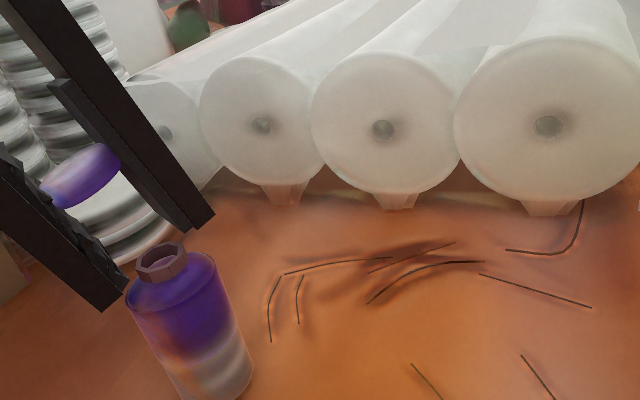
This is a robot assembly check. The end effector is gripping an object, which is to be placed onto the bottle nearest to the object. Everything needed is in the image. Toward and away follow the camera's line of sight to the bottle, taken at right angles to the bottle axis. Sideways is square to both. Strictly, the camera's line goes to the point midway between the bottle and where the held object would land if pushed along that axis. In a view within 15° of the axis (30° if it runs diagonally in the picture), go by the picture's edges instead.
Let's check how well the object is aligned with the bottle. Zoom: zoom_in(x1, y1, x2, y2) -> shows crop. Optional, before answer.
zoom_in(30, 130, 250, 350)
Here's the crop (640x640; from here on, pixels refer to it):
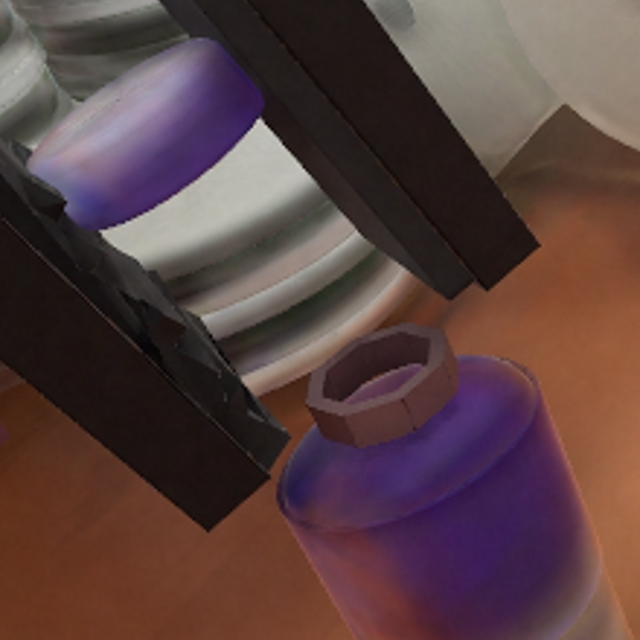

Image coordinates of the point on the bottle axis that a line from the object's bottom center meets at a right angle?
(270, 145)

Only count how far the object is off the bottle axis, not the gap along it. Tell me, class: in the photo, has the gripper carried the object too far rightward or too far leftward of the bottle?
It has carried it too far leftward.

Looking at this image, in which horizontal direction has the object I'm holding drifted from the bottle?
To the left.

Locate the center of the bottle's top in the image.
(377, 366)

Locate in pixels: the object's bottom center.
(178, 164)

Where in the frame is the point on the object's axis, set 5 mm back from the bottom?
(136, 119)

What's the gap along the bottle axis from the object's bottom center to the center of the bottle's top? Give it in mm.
23.8 mm

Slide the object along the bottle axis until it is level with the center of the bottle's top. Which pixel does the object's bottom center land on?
(293, 382)

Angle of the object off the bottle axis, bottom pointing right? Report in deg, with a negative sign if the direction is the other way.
14

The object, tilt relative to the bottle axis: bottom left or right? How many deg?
Right, 14°

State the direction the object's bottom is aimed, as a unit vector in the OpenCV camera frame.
[0.43, 0.73, 0.53]
